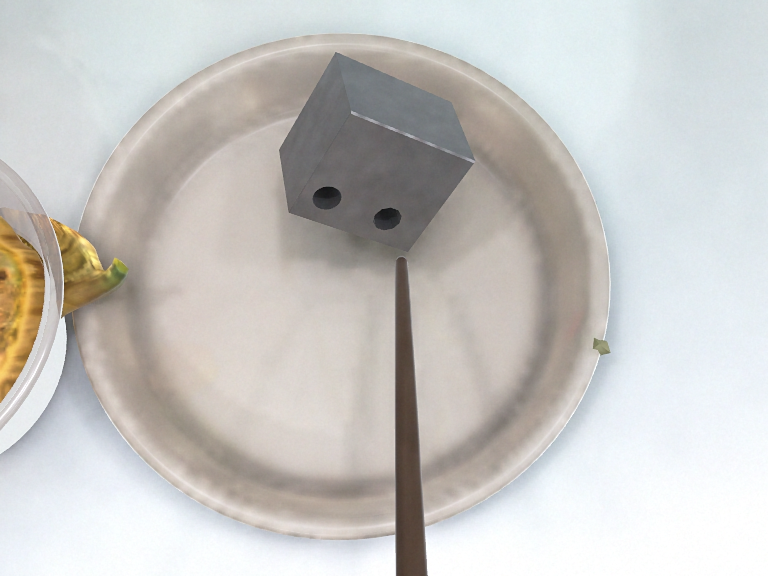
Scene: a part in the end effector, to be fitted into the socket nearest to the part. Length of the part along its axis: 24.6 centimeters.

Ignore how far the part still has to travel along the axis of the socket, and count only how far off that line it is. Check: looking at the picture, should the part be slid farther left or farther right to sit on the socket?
Farther left

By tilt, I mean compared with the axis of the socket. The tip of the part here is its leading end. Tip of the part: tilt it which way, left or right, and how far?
7° to the left

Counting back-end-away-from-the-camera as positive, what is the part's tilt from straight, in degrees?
-12 degrees

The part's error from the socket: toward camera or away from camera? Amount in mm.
Toward camera, 1.6 mm.
